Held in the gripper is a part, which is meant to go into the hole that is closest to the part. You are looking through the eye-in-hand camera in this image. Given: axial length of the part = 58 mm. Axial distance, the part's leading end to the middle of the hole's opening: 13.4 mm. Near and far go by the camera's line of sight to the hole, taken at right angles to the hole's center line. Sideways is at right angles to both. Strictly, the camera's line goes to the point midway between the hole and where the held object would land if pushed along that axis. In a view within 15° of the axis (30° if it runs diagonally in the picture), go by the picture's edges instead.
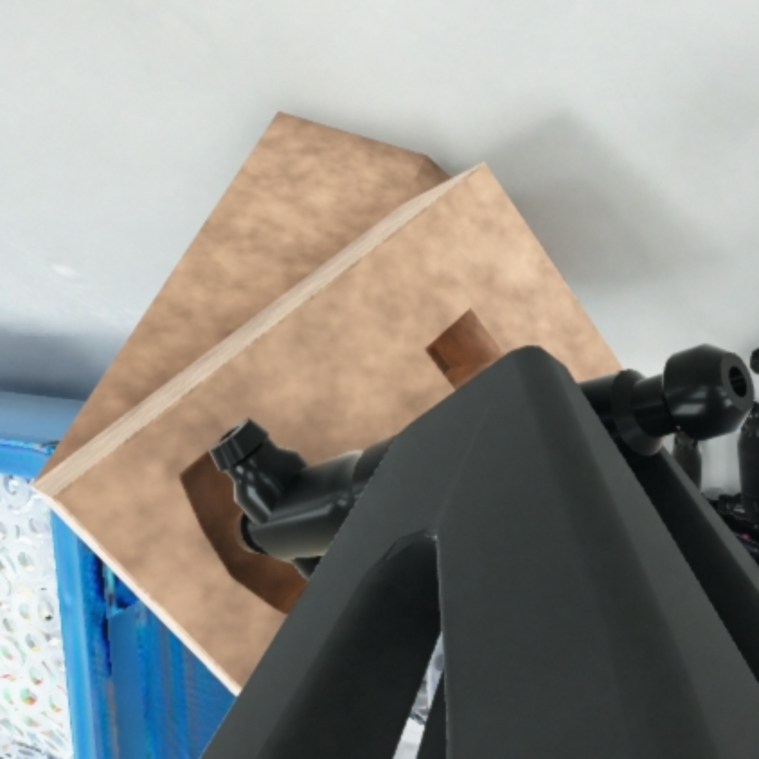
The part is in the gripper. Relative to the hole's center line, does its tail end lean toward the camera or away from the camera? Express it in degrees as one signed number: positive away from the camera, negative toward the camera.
8
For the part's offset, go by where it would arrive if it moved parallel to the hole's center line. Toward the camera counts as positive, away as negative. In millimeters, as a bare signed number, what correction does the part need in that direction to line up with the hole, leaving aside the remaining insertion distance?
-6.8
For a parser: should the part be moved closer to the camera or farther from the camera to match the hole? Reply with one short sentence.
It should be moved farther from the camera.
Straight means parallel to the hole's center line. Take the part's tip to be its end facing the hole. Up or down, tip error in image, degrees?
Down 16°
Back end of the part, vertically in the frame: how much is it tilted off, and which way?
16°, up
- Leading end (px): (254, 529)
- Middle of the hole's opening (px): (276, 534)
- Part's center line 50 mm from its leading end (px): (635, 413)
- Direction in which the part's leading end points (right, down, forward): [-0.73, 0.30, 0.61]
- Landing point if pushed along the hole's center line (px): (220, 519)
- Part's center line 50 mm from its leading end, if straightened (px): (517, 605)
